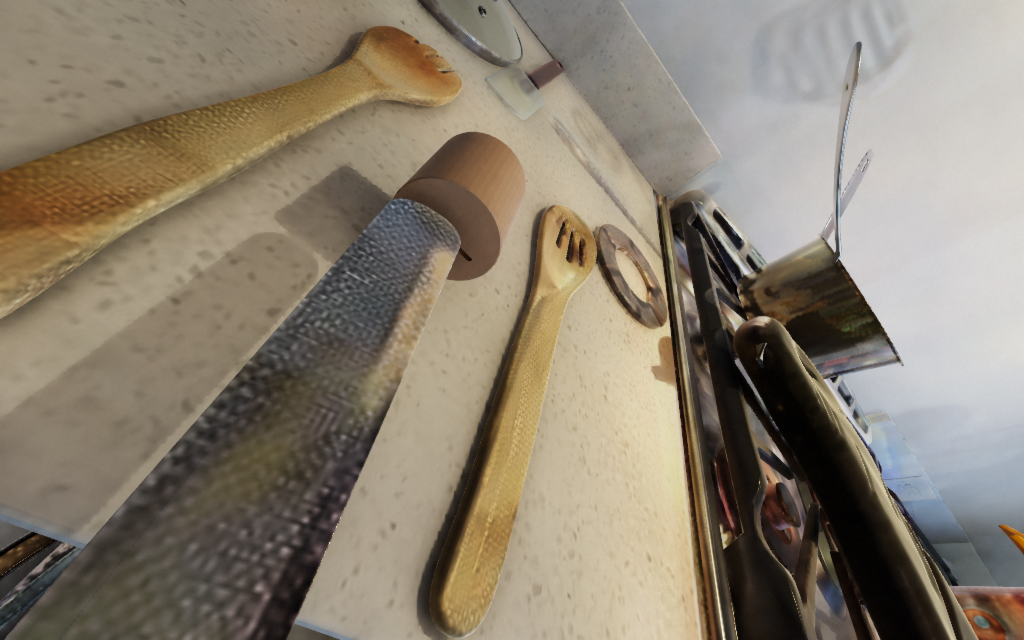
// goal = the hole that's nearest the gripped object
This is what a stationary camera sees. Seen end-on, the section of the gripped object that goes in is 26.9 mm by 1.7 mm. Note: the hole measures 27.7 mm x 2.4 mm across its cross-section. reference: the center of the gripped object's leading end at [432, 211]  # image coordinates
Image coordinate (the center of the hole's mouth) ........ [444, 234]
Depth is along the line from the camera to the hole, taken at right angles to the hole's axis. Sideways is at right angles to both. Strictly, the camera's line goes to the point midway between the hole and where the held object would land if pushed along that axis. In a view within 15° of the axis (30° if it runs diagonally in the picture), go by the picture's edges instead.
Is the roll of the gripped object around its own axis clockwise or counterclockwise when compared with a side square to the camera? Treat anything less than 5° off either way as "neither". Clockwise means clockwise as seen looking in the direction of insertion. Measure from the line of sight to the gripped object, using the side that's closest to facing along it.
neither
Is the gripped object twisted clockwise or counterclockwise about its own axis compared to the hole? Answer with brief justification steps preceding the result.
Across its leading end, its midline runs from [413, 199] to [451, 222]
Matched to the hole, that would run from [416, 195] to [448, 226]
So it's rolled about 16° counterclockwise
Answer: Counterclockwise
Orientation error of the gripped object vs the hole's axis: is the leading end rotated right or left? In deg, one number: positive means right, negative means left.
-4
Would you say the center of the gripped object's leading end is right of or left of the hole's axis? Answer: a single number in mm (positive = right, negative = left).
-8.1
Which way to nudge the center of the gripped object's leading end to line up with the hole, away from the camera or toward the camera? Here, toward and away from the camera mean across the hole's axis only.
Away
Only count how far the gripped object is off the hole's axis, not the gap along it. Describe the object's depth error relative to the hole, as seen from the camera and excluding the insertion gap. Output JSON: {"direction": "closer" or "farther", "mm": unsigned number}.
{"direction": "closer", "mm": 7.9}
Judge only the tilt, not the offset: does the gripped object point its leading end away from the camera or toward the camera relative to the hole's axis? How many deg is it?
5° away
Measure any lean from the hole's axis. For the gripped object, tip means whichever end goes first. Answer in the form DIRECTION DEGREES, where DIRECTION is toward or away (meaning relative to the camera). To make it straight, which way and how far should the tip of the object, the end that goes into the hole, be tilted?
toward 5
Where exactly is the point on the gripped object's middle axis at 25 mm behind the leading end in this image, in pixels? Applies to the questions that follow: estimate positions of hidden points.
[410, 250]
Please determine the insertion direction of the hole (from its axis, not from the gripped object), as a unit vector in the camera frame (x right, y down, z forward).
[0.22, -0.68, 0.70]
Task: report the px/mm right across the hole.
2.8
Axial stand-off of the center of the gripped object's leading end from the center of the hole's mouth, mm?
3.4 mm
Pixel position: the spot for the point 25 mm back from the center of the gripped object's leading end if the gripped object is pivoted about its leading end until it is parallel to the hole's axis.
[402, 250]
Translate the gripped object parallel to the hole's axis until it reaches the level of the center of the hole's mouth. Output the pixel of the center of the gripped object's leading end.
[436, 206]
